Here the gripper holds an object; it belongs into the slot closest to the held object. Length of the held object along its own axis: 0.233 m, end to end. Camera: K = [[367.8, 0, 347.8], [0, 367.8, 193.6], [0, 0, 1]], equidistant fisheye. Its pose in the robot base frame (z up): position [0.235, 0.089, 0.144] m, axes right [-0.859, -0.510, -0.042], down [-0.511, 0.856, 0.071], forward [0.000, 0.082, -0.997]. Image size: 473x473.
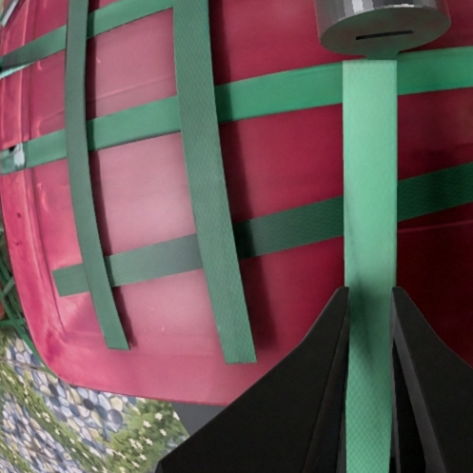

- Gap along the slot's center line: 8.9 mm
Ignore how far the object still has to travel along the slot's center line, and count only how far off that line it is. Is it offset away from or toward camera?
Toward
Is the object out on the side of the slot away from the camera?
No
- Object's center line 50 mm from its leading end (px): x=370, y=230
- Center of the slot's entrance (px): x=385, y=34
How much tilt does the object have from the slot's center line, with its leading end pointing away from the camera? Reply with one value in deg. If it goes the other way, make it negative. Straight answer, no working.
1
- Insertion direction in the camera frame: [-0.14, -0.99, -0.06]
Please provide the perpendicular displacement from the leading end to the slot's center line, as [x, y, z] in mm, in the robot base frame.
[-5.0, -3.9, -3.2]
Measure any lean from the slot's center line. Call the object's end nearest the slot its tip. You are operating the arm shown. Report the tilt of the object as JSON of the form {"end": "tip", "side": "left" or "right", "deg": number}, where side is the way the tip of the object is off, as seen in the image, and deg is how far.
{"end": "tip", "side": "right", "deg": 7}
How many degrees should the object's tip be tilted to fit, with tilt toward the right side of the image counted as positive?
-7°
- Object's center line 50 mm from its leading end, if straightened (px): x=393, y=228
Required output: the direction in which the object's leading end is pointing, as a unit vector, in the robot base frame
[0.52, -0.86, -0.01]
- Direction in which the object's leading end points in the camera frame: [-0.01, -1.00, -0.06]
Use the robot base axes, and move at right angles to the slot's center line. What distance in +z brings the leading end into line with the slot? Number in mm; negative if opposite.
-3.2
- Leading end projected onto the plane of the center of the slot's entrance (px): x=365, y=33
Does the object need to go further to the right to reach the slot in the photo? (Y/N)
Y
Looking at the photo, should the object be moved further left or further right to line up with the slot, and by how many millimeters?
Further right, 6.0 mm
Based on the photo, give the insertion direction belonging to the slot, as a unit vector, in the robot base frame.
[0.62, -0.78, 0.00]
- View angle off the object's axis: 73 degrees
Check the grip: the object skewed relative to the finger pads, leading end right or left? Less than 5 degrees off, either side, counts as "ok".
ok
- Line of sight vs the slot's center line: 70 degrees
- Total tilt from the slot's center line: 7 degrees
